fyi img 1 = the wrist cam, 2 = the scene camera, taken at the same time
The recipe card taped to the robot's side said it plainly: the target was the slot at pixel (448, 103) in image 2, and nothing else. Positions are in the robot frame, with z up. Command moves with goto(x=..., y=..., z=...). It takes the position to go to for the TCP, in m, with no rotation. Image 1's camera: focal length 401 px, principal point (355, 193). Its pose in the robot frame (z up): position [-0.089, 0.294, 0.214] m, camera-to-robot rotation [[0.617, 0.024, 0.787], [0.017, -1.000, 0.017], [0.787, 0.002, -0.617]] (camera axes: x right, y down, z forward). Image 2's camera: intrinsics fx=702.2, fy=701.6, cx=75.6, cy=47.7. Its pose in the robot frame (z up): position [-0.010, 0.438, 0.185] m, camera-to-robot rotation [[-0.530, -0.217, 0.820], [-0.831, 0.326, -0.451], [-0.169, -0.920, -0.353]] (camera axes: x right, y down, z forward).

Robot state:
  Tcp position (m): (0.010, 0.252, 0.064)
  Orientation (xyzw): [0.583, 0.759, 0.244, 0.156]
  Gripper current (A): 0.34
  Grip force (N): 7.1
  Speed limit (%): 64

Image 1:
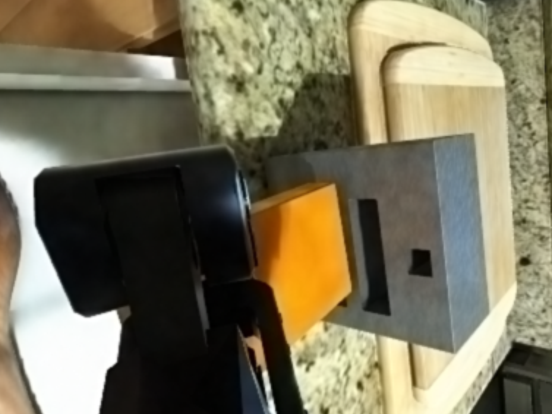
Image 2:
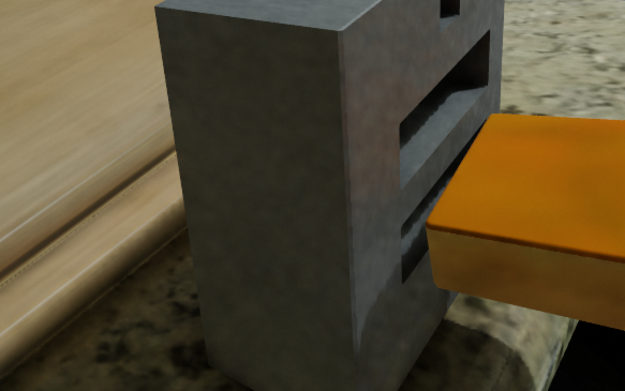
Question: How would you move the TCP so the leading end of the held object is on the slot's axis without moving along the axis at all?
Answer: goto(x=0.013, y=0.240, z=0.084)

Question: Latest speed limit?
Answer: 64%

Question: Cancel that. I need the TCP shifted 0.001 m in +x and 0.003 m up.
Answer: goto(x=0.011, y=0.252, z=0.067)
